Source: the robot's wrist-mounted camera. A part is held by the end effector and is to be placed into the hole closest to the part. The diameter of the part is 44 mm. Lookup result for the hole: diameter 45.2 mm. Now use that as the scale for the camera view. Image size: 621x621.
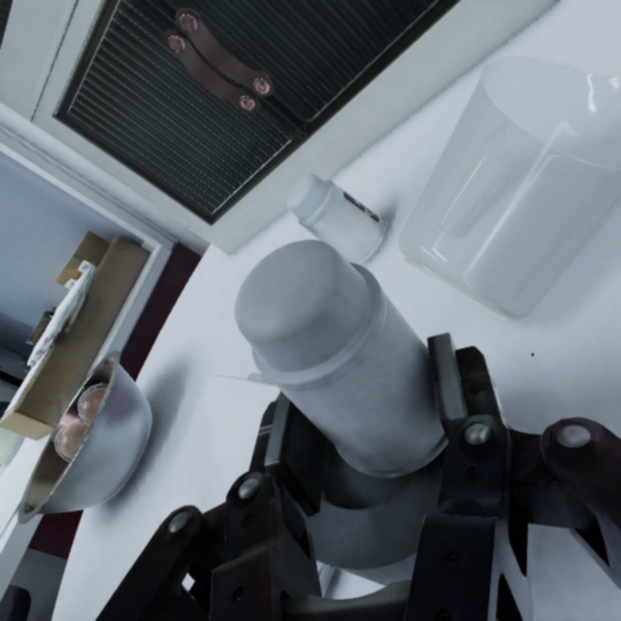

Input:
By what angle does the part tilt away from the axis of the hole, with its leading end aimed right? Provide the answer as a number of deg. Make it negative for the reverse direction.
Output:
3
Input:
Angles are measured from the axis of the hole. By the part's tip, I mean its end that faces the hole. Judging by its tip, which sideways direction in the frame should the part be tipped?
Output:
Left
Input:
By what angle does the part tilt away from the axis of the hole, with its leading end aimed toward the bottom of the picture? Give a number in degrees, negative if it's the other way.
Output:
5
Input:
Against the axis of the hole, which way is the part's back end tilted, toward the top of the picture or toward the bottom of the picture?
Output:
Up
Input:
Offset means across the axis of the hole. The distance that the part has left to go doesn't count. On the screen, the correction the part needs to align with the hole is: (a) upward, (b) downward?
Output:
(b) downward
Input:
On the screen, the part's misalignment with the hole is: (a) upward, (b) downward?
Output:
(a) upward
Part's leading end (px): (394, 412)
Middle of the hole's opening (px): (358, 438)
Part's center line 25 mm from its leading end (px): (360, 374)
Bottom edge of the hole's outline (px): (362, 509)
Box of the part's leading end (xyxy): [334, 354, 461, 479]
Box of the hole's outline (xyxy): [298, 375, 425, 509]
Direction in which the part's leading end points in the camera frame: [0.50, 0.58, 0.65]
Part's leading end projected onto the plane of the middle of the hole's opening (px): (396, 414)
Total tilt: 6°
